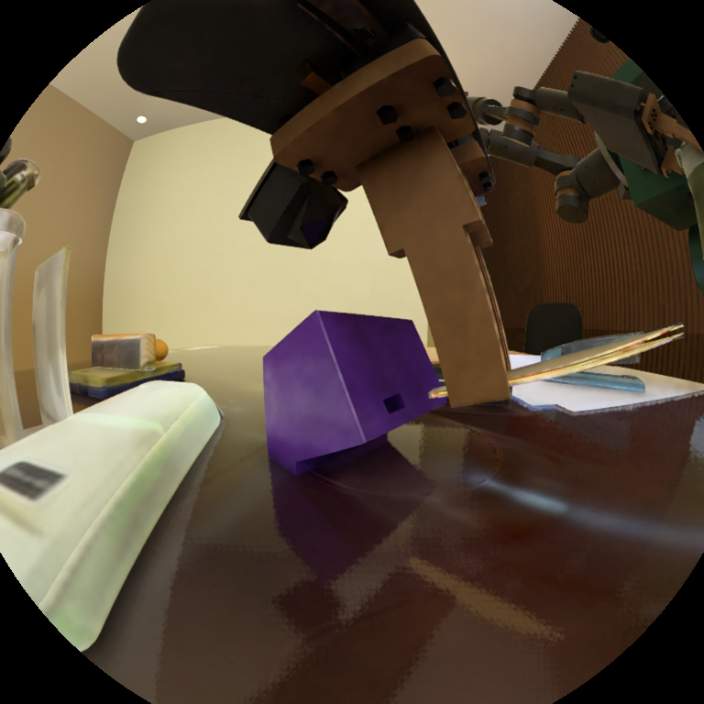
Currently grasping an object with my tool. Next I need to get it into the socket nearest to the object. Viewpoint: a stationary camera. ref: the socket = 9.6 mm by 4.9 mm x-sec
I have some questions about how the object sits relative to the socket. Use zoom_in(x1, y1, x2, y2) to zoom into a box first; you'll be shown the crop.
zoom_in(340, 300, 530, 490)
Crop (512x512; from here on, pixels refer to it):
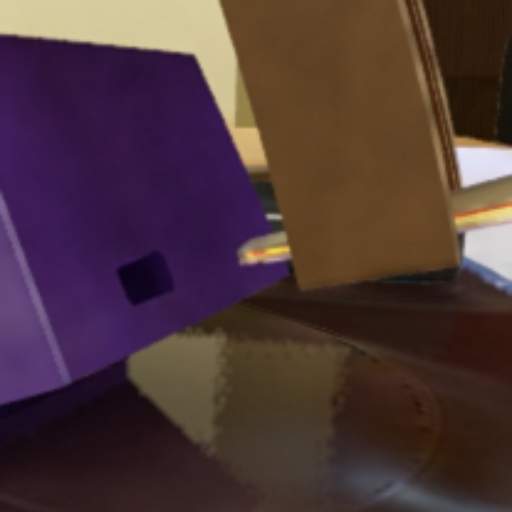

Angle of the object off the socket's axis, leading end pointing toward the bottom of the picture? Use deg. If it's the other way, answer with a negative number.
-12

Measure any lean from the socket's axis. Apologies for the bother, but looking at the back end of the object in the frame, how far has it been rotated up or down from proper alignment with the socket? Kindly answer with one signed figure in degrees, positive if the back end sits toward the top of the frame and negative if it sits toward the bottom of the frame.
-12°

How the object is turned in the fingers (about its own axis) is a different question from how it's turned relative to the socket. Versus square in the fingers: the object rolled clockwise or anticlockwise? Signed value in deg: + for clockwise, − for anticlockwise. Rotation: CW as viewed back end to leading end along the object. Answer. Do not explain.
0

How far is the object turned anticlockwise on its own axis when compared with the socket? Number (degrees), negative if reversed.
9

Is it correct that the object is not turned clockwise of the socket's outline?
Yes

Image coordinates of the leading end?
[246, 252]

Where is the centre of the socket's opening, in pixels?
[146, 277]

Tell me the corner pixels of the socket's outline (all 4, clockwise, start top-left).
[113, 263], [161, 249], [176, 289], [130, 307]

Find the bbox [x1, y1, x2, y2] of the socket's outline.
[113, 249, 176, 307]

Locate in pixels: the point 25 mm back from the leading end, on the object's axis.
[493, 201]

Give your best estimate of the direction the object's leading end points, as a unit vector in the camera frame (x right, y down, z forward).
[-0.74, 0.23, 0.63]

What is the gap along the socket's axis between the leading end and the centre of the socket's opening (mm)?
12.5 mm

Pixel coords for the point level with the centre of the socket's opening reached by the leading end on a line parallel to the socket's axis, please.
[150, 291]

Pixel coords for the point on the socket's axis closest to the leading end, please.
[241, 236]
